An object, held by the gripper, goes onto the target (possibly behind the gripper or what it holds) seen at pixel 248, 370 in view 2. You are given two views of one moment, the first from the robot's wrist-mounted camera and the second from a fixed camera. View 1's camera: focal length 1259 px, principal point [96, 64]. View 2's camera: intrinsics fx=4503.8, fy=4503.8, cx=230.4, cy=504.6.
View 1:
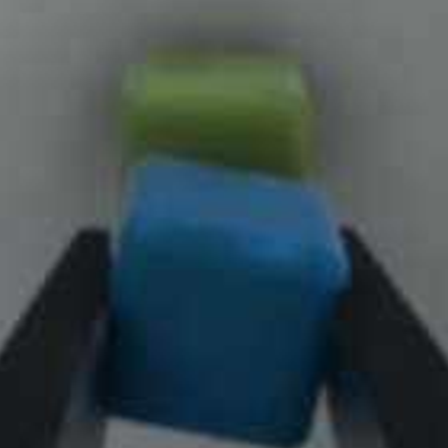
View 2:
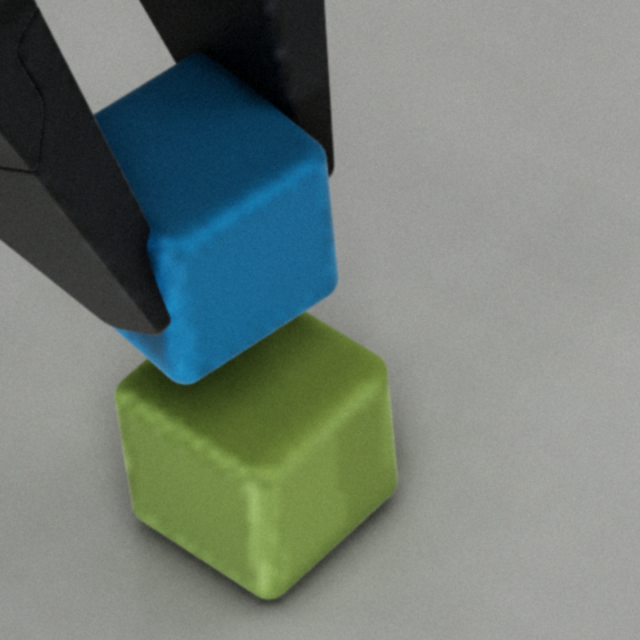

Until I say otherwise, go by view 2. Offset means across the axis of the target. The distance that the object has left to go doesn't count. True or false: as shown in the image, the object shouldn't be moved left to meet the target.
True
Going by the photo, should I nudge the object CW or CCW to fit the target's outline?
Nudge it 9° CCW.
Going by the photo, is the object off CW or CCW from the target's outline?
It's off 9° CW.
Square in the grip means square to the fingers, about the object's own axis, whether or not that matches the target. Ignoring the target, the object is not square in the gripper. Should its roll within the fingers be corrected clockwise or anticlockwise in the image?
Anticlockwise
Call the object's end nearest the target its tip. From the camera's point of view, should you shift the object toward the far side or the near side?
The near side
